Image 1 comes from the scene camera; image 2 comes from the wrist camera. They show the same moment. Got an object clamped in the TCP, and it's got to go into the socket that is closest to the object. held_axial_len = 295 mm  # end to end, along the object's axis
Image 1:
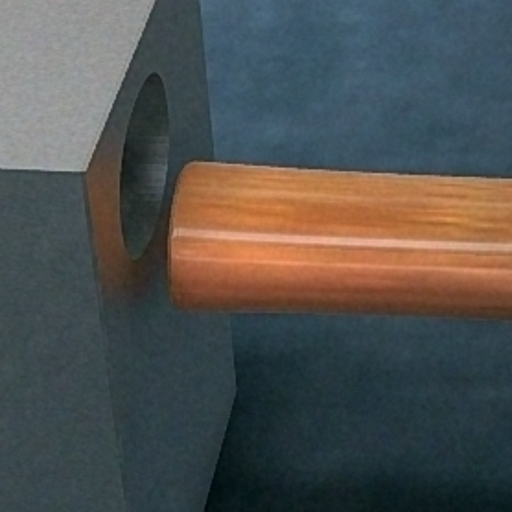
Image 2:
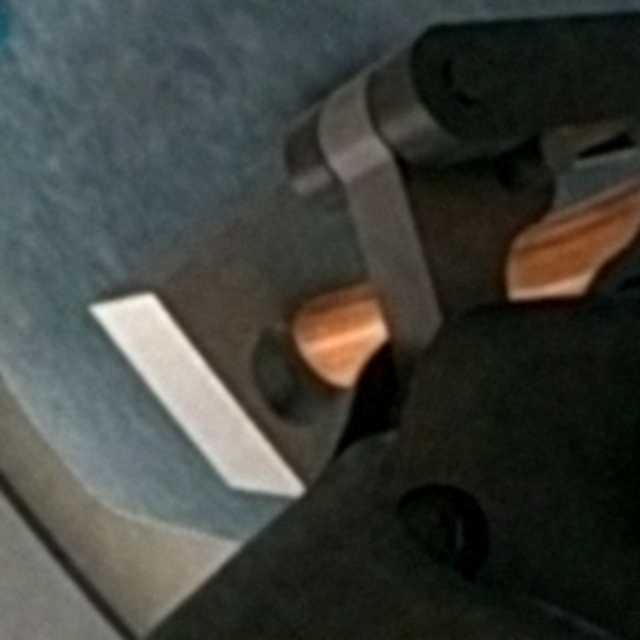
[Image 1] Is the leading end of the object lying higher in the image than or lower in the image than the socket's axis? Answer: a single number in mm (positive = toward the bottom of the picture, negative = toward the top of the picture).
11
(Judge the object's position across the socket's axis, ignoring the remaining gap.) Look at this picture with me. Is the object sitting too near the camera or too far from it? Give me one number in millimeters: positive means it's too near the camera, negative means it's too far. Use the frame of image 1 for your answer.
-9 mm
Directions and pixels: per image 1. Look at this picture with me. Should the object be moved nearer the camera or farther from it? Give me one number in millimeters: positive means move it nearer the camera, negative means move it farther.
+9 mm
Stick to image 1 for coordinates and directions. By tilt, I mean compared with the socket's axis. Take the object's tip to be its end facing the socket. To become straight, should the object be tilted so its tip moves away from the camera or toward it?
It should be tilted so its tip moves away from the camera.
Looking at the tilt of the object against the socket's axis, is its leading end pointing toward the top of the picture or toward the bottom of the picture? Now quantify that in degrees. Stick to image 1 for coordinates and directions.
Down, 1°
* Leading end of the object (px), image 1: (176, 235)
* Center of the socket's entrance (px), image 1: (145, 165)
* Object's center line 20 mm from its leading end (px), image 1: (304, 240)
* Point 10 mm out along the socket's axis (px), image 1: (208, 168)
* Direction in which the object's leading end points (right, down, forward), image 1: [-0.98, -0.03, 0.21]
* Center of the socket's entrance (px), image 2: (293, 375)
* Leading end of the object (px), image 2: (328, 343)
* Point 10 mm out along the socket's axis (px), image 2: (310, 374)
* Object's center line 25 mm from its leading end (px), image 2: (374, 329)
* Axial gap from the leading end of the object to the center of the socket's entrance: 4 mm
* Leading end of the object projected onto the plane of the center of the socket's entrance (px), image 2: (321, 344)
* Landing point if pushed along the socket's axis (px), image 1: (154, 234)
